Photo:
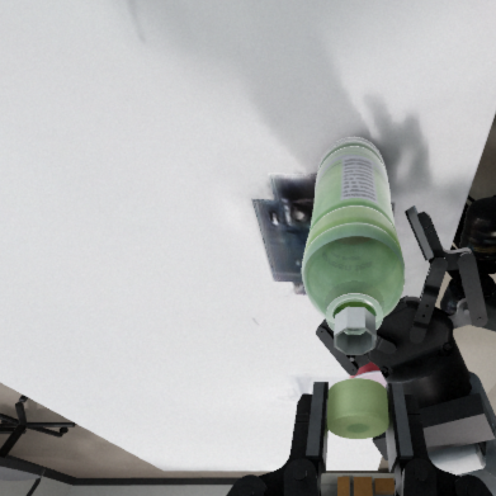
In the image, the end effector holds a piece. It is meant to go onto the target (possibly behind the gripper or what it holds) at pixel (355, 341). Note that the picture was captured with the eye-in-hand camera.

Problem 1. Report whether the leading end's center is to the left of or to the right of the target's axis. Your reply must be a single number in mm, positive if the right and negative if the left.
0.8
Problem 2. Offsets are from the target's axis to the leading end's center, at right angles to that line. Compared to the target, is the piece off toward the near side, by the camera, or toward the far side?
Toward the far side, 6.7 mm.
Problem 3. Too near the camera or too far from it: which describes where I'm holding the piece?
Too far from it.
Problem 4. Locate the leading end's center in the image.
[357, 394]
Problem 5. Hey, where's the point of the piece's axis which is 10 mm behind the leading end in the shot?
[357, 412]
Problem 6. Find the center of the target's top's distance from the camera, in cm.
14.9 cm
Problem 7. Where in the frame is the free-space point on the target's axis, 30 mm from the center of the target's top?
[355, 389]
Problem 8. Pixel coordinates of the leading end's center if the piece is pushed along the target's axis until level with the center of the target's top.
[356, 350]
